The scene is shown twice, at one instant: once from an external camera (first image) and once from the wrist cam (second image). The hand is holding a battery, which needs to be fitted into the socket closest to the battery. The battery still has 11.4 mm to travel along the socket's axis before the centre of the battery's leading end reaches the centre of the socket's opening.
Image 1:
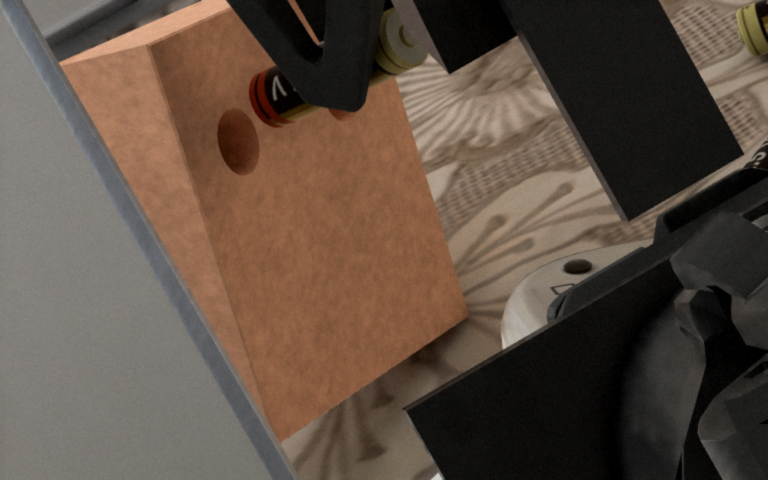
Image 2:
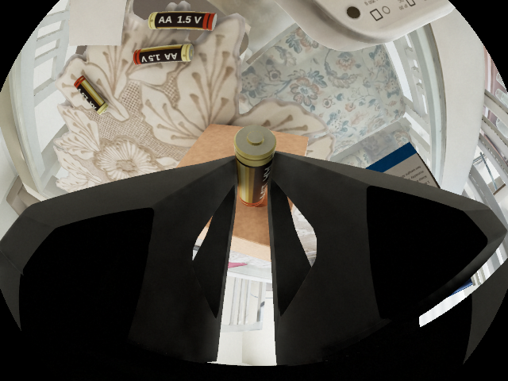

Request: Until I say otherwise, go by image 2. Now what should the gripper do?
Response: Swing the battery's rear end 5° left and 13° away from the camera, pivoting on its leading end. Shift the battery 0.0045 m right and 0.0065 m away from the camera. Then slide it straight in.
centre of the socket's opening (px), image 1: (238, 141)
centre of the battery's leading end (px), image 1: (270, 100)
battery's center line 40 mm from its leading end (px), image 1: (382, 47)
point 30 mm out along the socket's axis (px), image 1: (341, 118)
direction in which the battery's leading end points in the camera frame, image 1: [-0.65, 0.26, 0.71]
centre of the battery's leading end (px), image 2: (251, 195)
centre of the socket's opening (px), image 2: (259, 196)
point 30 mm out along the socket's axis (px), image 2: (255, 162)
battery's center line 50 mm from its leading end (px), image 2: (255, 136)
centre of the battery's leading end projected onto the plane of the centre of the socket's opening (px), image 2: (253, 205)
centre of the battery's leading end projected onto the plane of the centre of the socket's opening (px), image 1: (231, 108)
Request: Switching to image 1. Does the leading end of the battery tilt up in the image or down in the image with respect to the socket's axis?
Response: down
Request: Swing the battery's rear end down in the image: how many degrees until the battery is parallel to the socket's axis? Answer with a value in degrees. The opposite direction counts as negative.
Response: 8
